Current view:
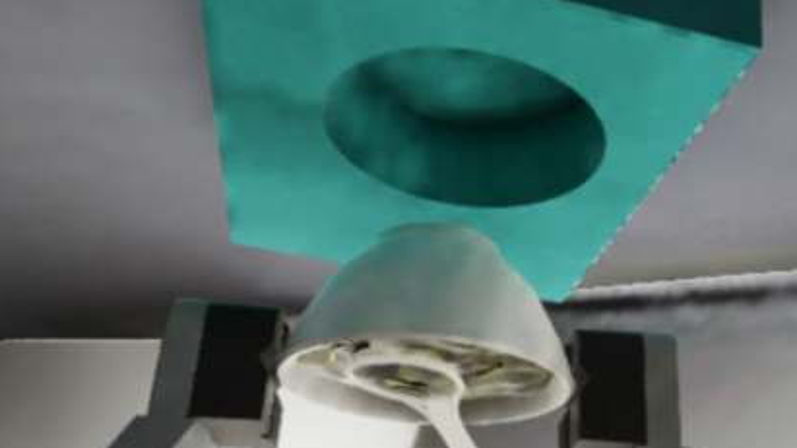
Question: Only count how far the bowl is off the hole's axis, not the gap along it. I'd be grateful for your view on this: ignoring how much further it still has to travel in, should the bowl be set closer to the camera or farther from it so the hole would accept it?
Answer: closer
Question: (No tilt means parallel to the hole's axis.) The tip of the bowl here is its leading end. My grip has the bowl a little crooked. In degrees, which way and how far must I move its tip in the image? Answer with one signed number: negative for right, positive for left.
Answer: -3°
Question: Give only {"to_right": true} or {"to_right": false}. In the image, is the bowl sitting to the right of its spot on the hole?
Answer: {"to_right": false}
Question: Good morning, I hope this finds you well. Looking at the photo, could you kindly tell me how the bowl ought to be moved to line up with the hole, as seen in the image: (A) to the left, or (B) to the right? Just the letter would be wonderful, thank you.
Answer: B
